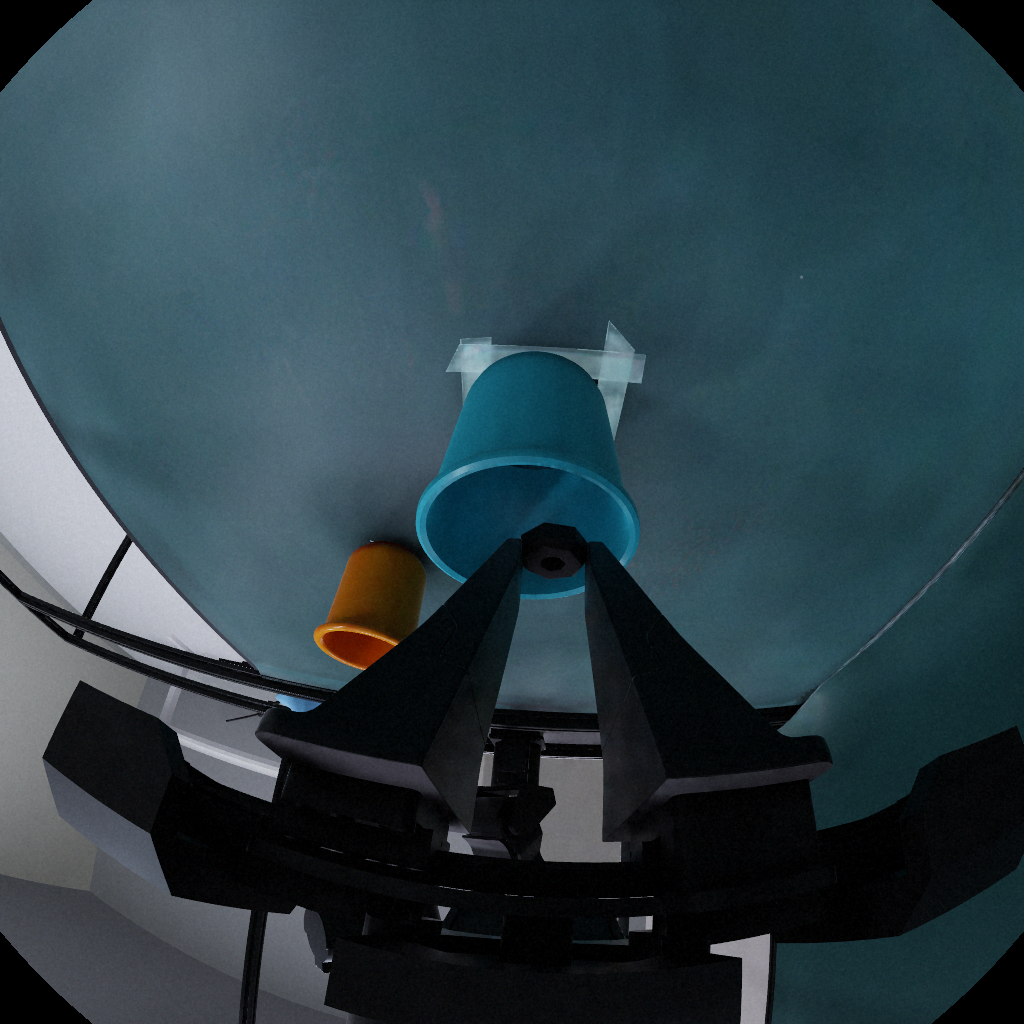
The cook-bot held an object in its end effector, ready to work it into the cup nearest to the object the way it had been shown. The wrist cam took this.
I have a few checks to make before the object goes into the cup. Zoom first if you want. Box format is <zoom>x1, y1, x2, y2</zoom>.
<zoom>340, 290, 790, 740</zoom>
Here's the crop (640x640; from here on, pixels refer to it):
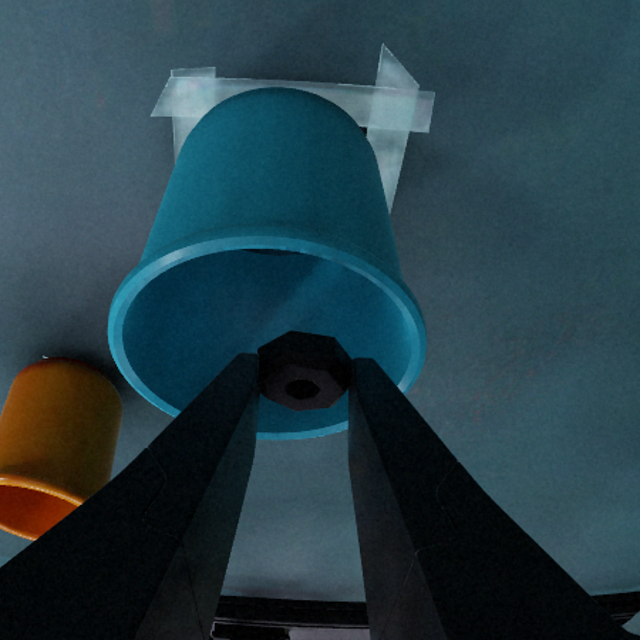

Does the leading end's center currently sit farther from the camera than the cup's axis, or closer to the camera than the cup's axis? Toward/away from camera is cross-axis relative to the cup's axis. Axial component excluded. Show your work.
Leading end at (304, 360), cup at (265, 360)
Gap along the axis ≈ 8.4 mm
Pushed straight in, it lands at (305, 326)
Its miss has a component of 35.1 px closer to the camera
Scale that way ≈ 3.09 px/mm
Offset = 35.1 / 3.09 = 11.4 mm
=> closer

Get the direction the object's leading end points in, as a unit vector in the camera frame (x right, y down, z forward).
[0.12, -0.75, 0.66]

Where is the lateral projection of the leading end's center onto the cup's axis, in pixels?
(263, 392)
